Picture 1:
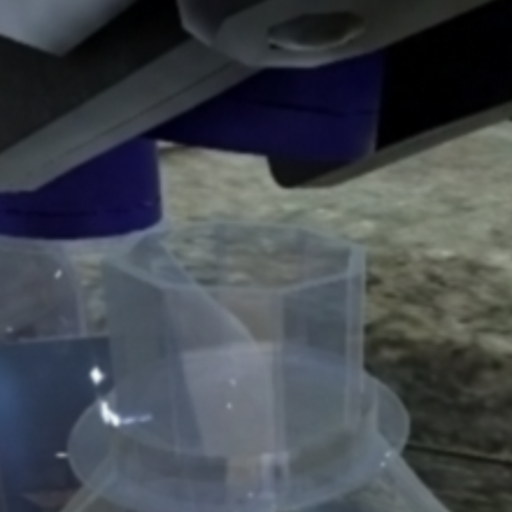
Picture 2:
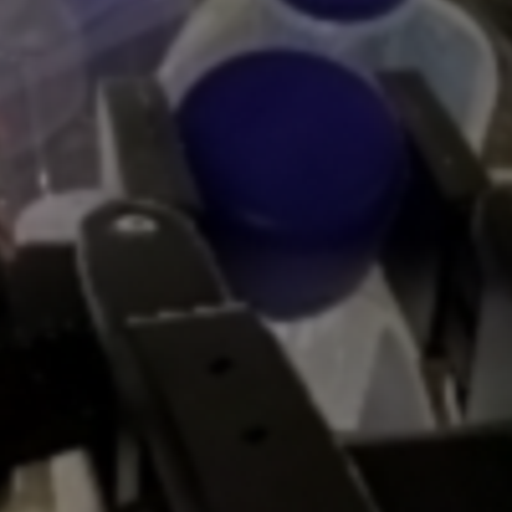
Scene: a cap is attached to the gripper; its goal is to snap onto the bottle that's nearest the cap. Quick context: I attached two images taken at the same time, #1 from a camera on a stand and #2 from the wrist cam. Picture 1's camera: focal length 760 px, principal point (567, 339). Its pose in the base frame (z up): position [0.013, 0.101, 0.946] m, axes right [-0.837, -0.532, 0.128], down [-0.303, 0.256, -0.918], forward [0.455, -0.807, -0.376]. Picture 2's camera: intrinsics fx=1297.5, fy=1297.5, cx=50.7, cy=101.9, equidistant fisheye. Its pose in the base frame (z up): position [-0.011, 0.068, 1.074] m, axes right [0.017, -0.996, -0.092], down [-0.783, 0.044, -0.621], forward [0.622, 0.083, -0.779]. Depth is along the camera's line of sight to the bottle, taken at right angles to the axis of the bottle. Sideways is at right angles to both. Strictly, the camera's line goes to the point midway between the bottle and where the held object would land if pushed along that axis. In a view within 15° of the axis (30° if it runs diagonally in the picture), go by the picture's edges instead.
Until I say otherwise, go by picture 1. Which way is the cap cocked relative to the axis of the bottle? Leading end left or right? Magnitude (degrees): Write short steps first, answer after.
Leading end at (217, 127)
10 mm back along its center line: (223, 16)
If it were straight, that would be at (211, 15)
The difference has a component of 11.2 px right
At about 12.18 px/mm, that's 11.2 / 12.18 = 0.9 mm
Its upper end leans asin(0.9 / 10) = 5° that way, so its leading end points left
Answer: 5° left
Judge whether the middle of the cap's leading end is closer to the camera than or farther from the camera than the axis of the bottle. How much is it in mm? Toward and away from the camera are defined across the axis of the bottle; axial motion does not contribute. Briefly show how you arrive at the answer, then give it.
Picture 1: leading end at (217, 127), bottle at (245, 251)
Picture 2: leading end at (268, 223), bottle at (260, 300)
Let g be the gap along the axis, d the offset away from picture 1's camera, and s the offset to the right in picture 1
s ≈ -2.1 mm
In picture 1 it looks 11.7 mm out along the axis: 0.96 g + 0.3 d = 11.7
In picture 2 it looks 10.0 mm out along the axis: 0.5 g + 0.77 d - 0.39 s = 10.0
Solving: g = 10.6 mm, d = 5.0 mm
Answer: 5.0 mm farther
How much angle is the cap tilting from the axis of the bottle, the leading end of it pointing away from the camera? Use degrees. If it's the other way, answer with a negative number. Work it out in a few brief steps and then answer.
If it were straight, the cap would be seen about 81° from end-on
It's seen about 83° from end-on
Its upper end leans 83 - 81 = 2° farther from the camera, so its leading end points closer to the camera
Answer: -2
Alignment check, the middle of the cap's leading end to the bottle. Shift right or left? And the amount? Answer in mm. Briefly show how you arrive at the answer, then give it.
Leading end at (217, 127), bottle at (245, 251)
Gap along the axis ≈ 10.8 mm
Pushed straight on, it lands at (221, 237)
Its miss has a component of 23.5 px left
Scale that way ≈ 11.07 px/mm
Offset = 23.5 / 11.07 = 2.1 mm
Answer: 2.1 mm right
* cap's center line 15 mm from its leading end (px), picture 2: (286, 157)
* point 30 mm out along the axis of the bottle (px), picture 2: (270, 170)
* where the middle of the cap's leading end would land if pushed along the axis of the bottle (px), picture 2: (265, 266)
